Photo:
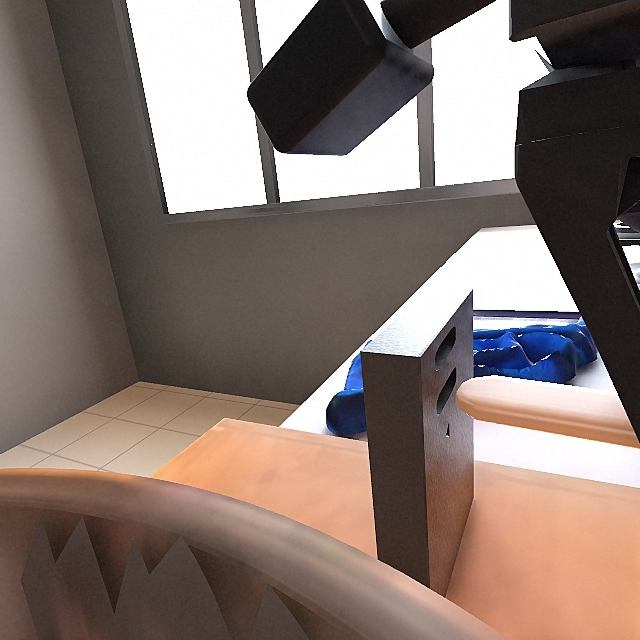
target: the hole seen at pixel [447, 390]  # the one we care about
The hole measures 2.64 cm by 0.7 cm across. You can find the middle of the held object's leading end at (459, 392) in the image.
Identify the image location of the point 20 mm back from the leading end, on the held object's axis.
(528, 401)
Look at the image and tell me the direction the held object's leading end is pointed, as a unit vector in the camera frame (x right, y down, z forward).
[-0.84, -0.04, 0.55]
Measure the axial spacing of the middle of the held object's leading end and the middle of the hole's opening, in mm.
2.8 mm
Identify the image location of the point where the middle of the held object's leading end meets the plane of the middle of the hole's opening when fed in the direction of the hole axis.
(450, 391)
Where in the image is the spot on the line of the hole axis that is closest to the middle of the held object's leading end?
(456, 391)
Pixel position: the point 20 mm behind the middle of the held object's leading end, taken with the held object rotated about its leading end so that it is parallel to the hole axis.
(529, 401)
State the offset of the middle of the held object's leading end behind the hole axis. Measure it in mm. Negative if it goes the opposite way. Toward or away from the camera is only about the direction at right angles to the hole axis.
5.4
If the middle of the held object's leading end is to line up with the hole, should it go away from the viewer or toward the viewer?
toward
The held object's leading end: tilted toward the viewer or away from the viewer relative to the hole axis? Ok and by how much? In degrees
away, 4°
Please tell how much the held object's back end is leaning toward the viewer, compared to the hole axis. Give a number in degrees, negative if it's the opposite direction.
4
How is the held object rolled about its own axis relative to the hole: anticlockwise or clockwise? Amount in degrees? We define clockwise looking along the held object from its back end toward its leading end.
clockwise, 2°
